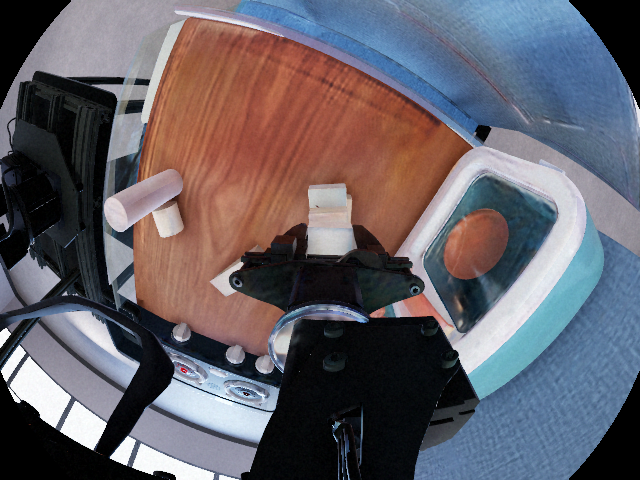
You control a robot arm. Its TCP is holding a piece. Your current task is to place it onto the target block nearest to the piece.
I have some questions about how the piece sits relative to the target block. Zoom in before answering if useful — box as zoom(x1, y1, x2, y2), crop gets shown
zoom(290, 180, 390, 280)
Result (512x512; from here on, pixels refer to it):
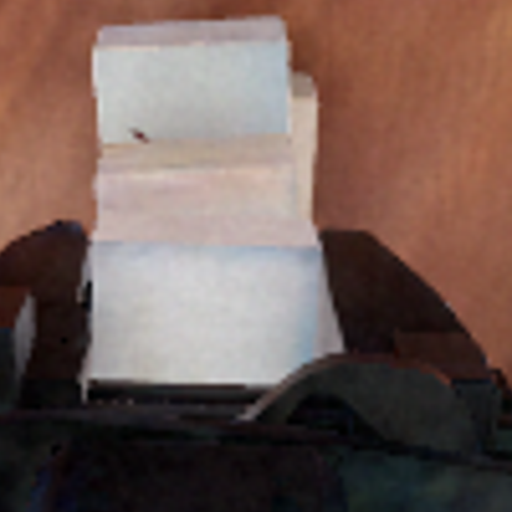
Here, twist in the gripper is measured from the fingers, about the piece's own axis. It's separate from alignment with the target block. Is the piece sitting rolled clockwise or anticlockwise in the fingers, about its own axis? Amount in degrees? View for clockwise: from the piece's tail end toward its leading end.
0 deg
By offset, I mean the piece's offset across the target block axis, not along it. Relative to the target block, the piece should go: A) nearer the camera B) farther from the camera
A
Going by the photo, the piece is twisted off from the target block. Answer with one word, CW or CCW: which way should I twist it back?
CCW
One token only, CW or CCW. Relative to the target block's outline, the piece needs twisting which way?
CCW
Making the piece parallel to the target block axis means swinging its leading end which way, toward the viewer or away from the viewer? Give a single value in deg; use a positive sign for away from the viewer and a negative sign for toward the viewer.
-9
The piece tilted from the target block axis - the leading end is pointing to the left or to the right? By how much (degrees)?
0 deg
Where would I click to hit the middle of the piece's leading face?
[202, 311]
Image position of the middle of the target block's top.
[201, 261]
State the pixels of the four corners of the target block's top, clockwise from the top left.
[92, 179], [298, 167], [303, 337], [111, 348]
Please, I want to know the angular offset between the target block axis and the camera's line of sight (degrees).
26 deg
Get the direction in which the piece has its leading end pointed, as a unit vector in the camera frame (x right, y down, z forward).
[0.04, -0.33, 0.94]
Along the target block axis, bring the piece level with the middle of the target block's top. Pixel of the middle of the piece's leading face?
[202, 277]
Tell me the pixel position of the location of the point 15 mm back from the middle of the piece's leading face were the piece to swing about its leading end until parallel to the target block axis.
[202, 363]
